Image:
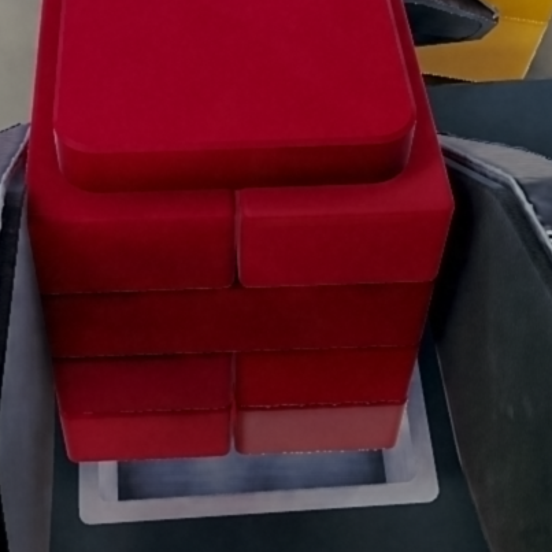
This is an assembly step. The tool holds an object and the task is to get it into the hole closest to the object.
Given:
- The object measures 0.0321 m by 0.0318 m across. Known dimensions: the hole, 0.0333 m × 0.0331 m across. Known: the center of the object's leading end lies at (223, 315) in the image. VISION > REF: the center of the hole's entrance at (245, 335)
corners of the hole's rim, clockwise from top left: (94, 208), (372, 189), (417, 481), (98, 502)
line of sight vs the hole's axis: 16 degrees
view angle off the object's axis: 32 degrees
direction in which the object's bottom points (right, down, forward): [0.01, 0.72, 0.69]
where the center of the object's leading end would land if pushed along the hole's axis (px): (224, 333)

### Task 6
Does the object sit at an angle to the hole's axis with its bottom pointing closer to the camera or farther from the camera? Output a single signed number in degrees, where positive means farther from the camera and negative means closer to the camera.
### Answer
-15

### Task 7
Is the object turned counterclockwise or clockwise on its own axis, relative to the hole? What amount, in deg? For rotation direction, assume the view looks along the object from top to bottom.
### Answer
clockwise, 1 degree

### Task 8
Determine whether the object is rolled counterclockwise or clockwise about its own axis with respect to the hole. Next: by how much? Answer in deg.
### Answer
clockwise, 1 degree

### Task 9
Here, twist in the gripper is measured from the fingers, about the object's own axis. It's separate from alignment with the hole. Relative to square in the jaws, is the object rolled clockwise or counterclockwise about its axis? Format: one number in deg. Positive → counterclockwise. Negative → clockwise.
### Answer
0

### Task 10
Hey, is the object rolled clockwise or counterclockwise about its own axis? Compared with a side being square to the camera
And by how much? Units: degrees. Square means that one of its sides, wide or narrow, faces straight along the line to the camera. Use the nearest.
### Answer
counterclockwise, 4 degrees

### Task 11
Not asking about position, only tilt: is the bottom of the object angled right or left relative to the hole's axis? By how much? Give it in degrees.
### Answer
left, 1 degree

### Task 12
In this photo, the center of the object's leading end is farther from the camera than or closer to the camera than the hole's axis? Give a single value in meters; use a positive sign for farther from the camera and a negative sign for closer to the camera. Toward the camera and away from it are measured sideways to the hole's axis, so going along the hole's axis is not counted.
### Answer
+0.0002
